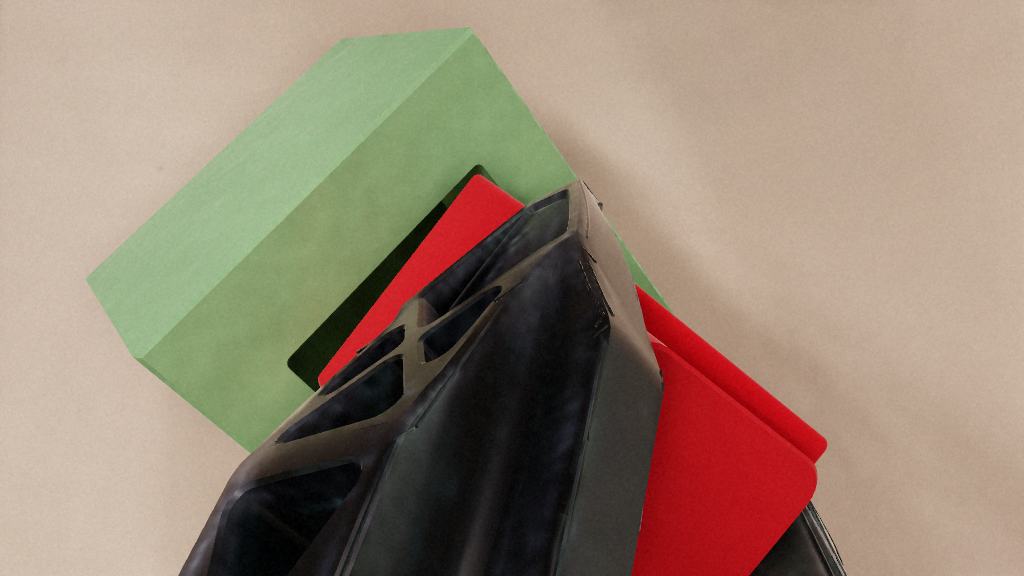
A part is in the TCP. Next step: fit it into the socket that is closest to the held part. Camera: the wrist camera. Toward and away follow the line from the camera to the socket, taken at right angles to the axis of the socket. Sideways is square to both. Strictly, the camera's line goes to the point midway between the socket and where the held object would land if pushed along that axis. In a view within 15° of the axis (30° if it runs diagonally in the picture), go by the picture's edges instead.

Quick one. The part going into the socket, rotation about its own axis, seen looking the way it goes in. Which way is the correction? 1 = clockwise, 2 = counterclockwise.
1
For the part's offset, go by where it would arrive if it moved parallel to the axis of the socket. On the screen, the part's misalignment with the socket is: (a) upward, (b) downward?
(a) upward
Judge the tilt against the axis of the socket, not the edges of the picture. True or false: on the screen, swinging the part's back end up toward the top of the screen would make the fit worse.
False
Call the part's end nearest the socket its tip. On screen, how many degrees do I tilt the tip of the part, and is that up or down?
11°, down
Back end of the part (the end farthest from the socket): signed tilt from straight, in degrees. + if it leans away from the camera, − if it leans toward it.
-6°
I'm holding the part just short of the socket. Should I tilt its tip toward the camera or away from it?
Toward the camera.
